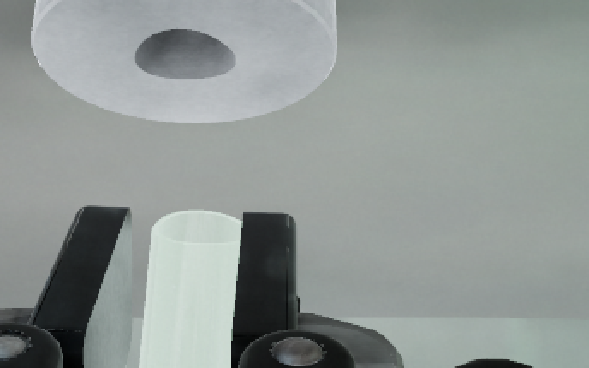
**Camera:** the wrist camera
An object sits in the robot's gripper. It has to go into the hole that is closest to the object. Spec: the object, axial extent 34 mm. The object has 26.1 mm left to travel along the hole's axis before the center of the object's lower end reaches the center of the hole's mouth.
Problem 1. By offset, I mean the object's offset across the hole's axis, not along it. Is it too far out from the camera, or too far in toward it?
Too far out from the camera, 5.3 mm.
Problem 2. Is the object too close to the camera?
No.
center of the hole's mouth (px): (184, 56)
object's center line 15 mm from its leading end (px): (195, 332)
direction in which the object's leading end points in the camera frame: [0.04, -0.83, 0.55]
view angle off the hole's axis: 61 deg
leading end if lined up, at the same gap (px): (175, 214)
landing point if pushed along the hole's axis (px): (208, 73)
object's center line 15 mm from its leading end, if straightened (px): (198, 331)
